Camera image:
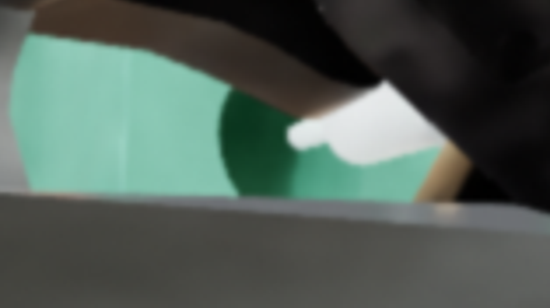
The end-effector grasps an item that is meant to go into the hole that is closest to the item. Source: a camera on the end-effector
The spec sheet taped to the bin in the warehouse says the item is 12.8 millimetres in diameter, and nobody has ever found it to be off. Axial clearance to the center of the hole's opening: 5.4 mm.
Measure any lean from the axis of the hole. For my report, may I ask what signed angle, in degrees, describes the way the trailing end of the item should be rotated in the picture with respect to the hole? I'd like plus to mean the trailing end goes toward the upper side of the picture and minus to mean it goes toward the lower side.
+3.9°
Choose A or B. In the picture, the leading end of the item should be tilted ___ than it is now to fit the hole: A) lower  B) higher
A
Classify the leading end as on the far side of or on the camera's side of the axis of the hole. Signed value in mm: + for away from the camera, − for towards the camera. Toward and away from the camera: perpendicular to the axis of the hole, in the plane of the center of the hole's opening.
-3.9
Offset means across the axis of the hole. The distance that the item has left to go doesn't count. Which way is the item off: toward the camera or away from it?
Toward the camera, 3.9 mm.
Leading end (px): [293, 138]
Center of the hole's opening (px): [292, 146]
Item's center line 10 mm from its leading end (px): [357, 119]
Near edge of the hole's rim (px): [227, 175]
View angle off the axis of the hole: 38.6°
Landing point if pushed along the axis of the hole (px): [260, 153]
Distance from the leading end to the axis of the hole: 3.9 mm
